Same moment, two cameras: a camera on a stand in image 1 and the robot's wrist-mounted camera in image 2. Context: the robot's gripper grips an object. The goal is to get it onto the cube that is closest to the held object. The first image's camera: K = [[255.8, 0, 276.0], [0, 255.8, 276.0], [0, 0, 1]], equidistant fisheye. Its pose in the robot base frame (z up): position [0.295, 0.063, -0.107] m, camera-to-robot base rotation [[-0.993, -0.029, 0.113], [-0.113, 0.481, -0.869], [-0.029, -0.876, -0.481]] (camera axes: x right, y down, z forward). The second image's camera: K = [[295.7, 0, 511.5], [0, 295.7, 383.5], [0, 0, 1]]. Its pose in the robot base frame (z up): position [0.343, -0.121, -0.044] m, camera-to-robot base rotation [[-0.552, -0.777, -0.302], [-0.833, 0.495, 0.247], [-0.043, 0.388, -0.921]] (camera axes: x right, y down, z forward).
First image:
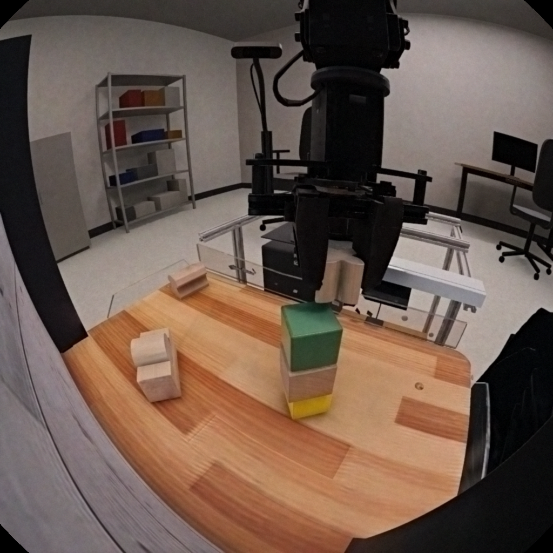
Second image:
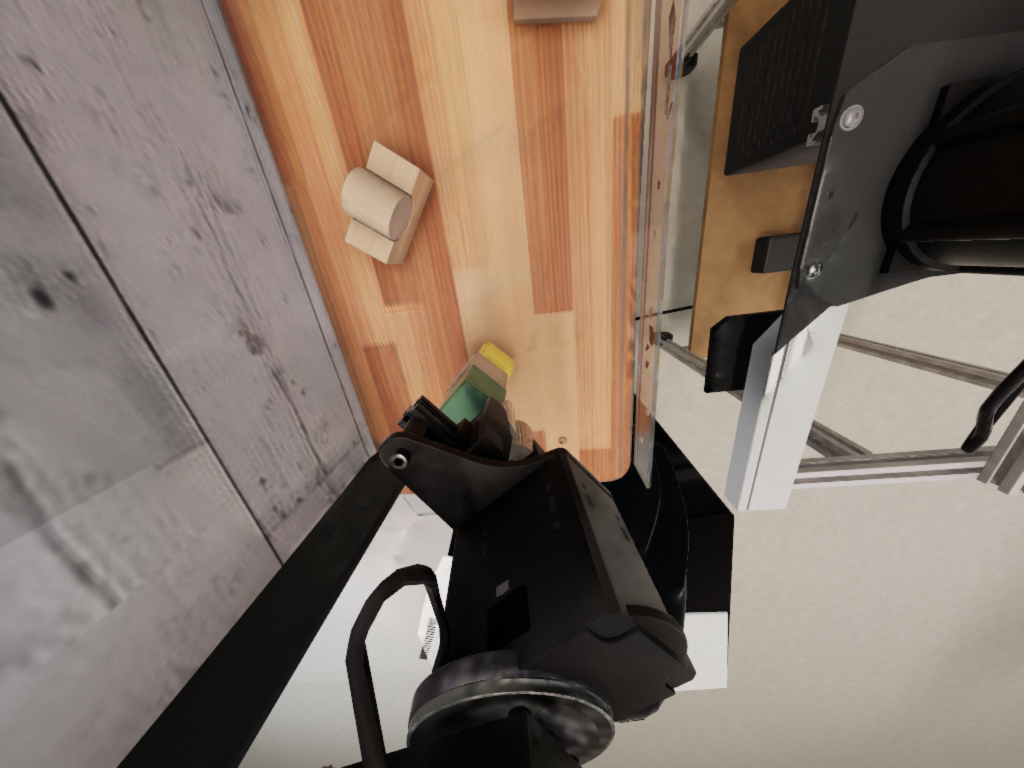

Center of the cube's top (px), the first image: (310, 316)
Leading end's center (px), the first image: (335, 293)
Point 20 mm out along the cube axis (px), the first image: (312, 285)
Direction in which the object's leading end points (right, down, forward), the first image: [0.00, 0.90, 0.44]
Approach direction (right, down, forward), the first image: [0.03, 0.88, 0.48]
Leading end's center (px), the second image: (502, 425)
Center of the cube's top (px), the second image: (469, 412)
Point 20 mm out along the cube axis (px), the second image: (463, 430)
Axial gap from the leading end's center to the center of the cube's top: 6.6 mm
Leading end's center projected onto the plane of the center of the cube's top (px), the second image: (503, 419)
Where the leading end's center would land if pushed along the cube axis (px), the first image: (334, 302)
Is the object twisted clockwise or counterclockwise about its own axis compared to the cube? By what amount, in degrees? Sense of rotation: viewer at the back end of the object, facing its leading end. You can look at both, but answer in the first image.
Clockwise, 16 deg
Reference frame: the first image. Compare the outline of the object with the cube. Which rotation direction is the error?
Clockwise
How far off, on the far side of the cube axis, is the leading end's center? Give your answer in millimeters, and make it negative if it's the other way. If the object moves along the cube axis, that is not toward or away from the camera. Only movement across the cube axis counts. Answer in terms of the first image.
15.3
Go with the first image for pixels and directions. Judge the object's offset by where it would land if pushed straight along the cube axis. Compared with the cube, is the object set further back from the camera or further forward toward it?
Further back
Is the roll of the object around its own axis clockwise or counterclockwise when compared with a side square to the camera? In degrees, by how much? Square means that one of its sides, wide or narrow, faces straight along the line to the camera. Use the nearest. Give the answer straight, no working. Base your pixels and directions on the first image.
Counterclockwise, 9 deg
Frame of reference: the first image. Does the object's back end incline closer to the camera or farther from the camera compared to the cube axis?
Farther
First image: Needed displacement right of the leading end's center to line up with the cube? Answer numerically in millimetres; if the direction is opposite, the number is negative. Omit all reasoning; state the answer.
-12.9
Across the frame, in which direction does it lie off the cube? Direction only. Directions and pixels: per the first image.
right
